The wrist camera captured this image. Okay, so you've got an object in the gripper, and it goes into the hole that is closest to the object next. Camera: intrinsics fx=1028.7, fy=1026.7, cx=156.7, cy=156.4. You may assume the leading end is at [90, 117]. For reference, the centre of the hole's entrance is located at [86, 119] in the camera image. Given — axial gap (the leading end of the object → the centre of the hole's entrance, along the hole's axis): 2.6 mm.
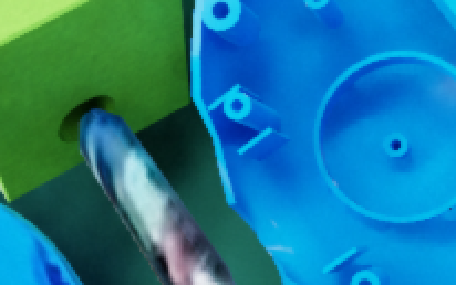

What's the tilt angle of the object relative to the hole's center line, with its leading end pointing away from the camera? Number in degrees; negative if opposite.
5.9

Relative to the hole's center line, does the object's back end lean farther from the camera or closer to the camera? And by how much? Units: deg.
closer, 5.9 deg

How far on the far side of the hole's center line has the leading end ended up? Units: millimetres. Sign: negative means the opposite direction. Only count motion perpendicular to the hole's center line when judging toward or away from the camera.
-3.8

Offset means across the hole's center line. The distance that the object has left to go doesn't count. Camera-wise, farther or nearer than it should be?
Nearer

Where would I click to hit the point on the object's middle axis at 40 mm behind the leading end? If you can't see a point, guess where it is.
[176, 246]

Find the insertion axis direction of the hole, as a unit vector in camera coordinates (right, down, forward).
[-0.52, -0.72, 0.47]

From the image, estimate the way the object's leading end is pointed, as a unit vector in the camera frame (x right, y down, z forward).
[-0.47, -0.68, 0.56]

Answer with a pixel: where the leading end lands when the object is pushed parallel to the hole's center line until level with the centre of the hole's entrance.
[84, 109]
